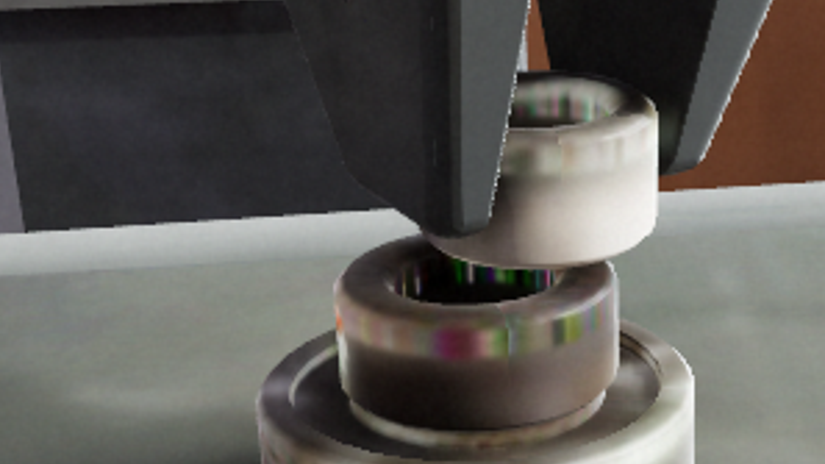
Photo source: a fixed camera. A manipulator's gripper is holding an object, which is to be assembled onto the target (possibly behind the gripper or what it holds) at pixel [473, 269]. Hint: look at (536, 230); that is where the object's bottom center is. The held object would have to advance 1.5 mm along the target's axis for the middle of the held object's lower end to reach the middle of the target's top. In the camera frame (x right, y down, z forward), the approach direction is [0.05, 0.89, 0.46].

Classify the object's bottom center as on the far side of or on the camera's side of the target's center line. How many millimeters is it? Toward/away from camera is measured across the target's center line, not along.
3 mm to the far side
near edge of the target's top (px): (474, 323)
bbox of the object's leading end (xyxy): [418, 191, 655, 274]
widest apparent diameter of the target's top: 286 px
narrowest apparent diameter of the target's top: 100 px
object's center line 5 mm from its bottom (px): (535, 159)
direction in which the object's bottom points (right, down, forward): [0.03, 0.88, 0.48]
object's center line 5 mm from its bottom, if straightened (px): (533, 159)
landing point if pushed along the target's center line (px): (537, 252)
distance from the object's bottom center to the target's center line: 5 mm
